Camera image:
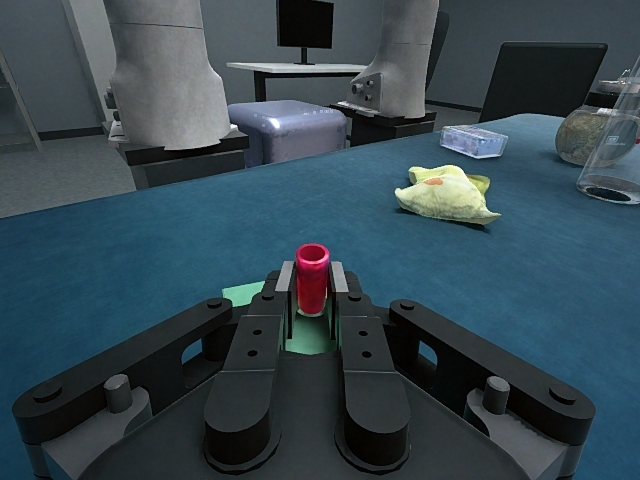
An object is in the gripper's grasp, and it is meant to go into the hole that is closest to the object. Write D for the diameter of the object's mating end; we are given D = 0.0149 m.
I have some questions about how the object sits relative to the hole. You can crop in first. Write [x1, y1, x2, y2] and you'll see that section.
[240, 210, 380, 350]
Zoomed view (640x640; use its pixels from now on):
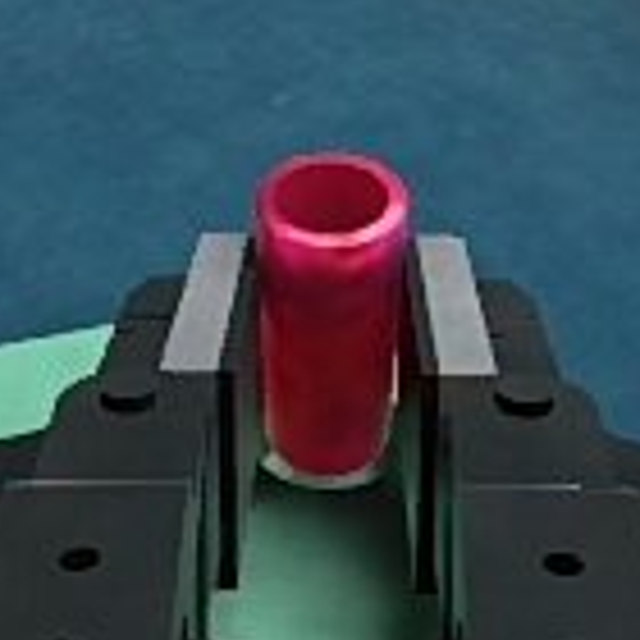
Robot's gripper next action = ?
Swing the object's back end 4° away from the camera, pivoting on its lower end. Move the object 2.8 mm away from the camera. Then slide it straight in.
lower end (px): (328, 434)
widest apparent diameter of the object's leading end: 122 px
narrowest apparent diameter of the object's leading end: 91 px
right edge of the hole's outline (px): (407, 432)
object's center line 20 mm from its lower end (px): (329, 308)
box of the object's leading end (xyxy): [267, 389, 389, 481]
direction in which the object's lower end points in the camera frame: [-0.02, 0.82, 0.58]
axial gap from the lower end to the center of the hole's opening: 2.0 mm
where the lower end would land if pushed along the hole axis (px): (327, 446)
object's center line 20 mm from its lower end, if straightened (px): (332, 301)
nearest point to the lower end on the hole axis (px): (328, 417)
